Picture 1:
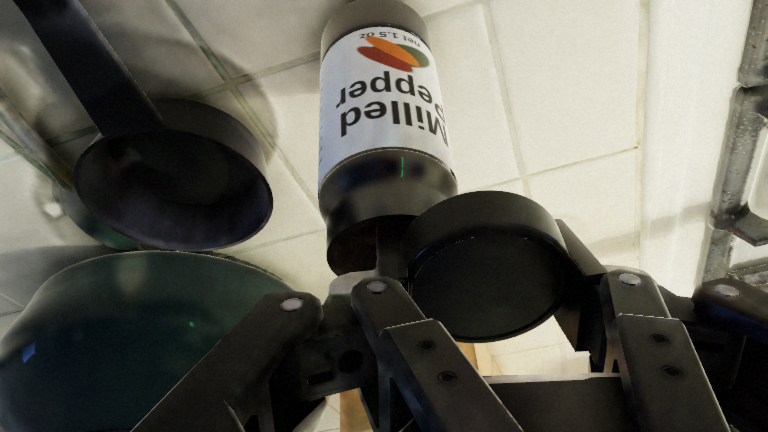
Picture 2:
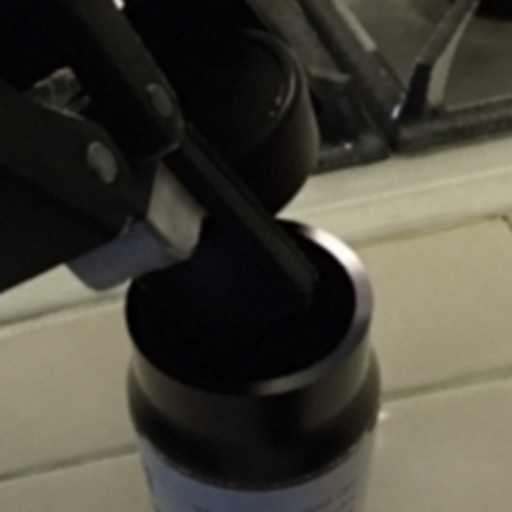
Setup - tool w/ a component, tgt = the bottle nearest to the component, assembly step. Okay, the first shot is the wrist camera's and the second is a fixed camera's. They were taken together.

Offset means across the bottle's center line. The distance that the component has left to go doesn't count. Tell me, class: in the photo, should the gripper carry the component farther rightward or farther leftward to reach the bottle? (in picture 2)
It should carry it farther rightward.

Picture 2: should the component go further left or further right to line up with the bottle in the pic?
further right

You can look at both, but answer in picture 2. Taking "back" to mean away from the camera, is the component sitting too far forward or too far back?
too far back

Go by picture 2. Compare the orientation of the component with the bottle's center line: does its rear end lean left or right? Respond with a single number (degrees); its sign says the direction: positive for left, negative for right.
12.1
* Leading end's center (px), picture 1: [478, 253]
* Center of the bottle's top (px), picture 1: [393, 255]
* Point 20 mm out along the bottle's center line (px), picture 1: [398, 315]
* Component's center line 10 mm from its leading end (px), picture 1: [484, 280]
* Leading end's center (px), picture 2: [189, 169]
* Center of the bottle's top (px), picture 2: [244, 297]
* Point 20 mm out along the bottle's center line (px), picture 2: [239, 205]
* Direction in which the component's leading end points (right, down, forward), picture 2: [0.39, 0.63, 0.67]
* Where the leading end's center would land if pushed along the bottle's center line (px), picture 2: [193, 204]
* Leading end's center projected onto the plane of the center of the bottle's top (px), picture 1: [473, 230]

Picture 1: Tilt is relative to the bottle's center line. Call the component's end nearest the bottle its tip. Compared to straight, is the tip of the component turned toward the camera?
No

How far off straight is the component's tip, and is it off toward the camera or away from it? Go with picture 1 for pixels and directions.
12.1°, away from the camera

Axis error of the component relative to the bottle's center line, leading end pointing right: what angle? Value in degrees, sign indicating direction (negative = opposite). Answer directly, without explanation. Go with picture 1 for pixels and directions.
0.1

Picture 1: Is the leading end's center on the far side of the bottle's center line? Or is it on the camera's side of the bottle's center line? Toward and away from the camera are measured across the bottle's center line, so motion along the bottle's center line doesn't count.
Camera's side

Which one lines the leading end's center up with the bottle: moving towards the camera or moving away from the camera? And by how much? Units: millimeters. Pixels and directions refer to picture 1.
7.5 mm away
